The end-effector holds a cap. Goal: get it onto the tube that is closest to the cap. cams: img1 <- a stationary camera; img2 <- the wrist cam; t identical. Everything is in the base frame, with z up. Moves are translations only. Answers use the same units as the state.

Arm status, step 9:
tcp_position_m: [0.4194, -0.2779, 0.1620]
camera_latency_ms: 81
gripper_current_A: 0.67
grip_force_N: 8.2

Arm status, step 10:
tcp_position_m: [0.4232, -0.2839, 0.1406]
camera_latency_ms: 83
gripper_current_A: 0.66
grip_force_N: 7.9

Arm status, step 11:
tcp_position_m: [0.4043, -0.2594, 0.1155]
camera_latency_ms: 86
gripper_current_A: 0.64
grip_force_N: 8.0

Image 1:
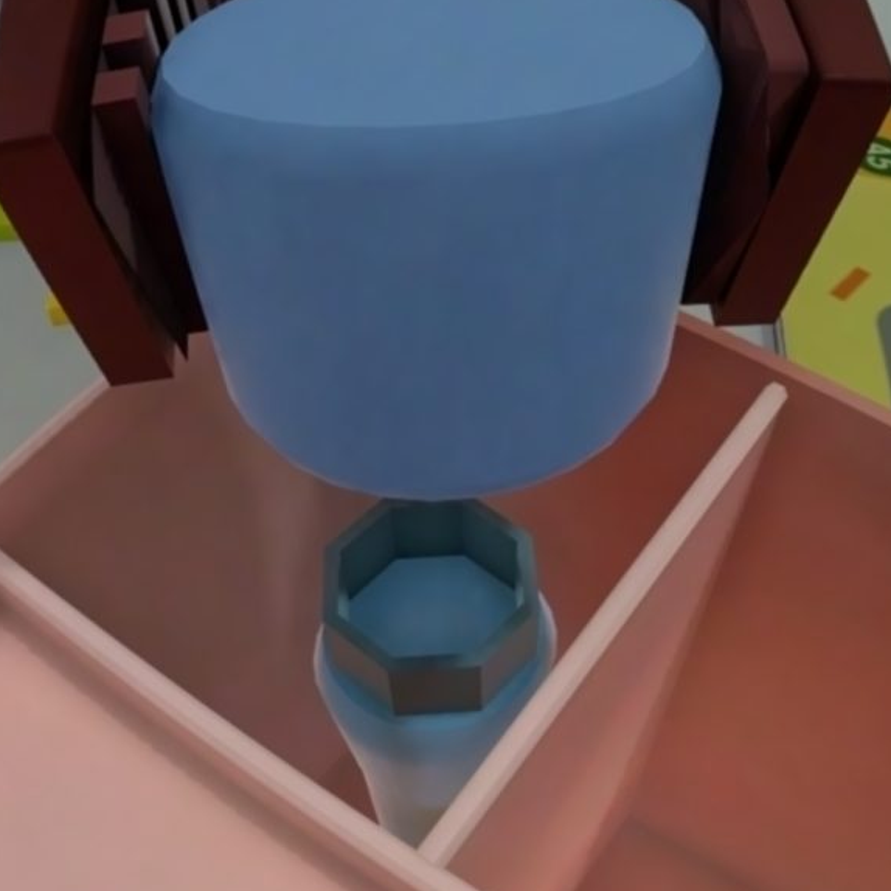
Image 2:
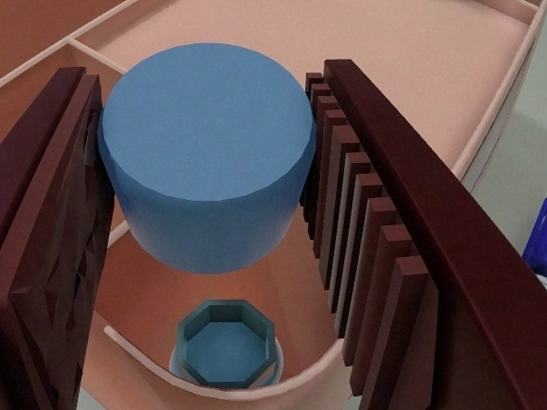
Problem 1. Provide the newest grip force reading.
8.0 N
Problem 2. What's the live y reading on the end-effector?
-0.2594
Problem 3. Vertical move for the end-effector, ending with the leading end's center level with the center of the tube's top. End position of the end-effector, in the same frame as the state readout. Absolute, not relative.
[0.4043, -0.2594, 0.0816]
